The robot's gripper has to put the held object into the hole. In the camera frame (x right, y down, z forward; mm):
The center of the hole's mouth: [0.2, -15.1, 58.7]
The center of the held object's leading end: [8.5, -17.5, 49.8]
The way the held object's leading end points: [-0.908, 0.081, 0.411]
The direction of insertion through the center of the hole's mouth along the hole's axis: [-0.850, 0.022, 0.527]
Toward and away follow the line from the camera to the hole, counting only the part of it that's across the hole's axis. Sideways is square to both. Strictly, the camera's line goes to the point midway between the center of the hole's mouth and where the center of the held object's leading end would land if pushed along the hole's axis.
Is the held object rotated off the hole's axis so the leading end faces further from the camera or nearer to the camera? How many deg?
Nearer, 8°
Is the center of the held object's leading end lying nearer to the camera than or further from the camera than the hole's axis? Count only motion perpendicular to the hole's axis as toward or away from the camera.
Nearer
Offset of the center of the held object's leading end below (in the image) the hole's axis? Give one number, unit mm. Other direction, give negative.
-3
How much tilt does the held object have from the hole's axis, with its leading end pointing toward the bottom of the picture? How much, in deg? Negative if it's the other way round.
1
